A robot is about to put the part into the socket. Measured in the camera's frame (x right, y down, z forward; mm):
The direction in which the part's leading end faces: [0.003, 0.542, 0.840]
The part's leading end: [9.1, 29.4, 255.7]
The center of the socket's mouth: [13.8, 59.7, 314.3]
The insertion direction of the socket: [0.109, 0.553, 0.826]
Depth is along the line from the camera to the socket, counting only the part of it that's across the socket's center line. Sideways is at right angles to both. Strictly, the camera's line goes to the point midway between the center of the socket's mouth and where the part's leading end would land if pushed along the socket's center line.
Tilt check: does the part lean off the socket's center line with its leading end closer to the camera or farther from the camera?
farther

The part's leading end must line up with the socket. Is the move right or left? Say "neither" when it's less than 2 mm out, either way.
neither

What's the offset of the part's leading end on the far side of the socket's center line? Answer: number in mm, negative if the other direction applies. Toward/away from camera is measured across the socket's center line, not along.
-7.7

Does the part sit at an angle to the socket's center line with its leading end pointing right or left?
left
